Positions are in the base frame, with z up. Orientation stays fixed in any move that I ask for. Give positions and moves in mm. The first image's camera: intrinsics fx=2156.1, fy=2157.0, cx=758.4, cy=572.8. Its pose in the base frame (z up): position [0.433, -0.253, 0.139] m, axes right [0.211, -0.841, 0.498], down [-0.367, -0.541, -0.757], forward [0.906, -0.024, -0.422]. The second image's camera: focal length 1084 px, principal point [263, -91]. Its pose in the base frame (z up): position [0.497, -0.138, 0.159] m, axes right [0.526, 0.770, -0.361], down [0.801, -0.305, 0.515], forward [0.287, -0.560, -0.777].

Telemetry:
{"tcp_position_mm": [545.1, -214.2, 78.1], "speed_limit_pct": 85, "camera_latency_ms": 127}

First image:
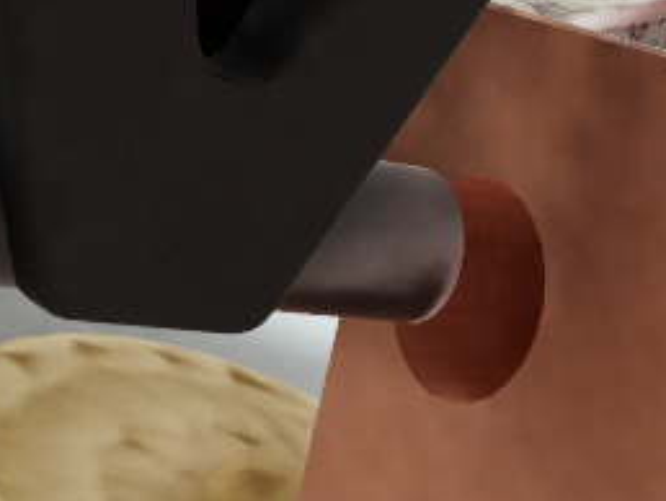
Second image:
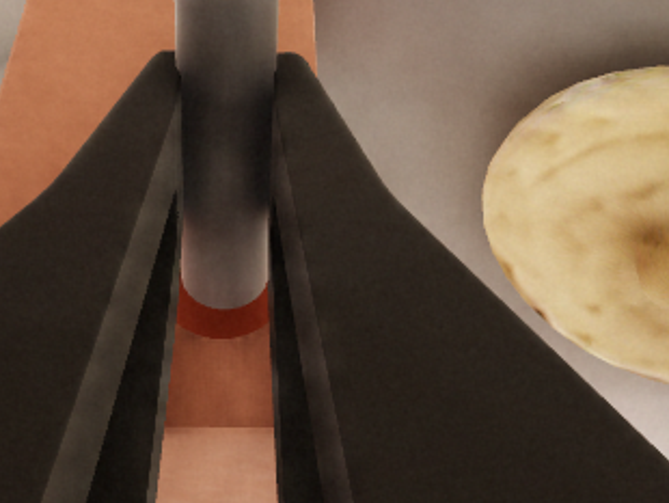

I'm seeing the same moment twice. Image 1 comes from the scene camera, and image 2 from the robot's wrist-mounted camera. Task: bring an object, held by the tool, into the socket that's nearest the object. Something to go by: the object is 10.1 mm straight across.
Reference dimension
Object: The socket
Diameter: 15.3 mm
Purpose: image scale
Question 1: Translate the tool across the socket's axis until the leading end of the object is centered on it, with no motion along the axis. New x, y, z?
[544.4, -215.2, 76.0]
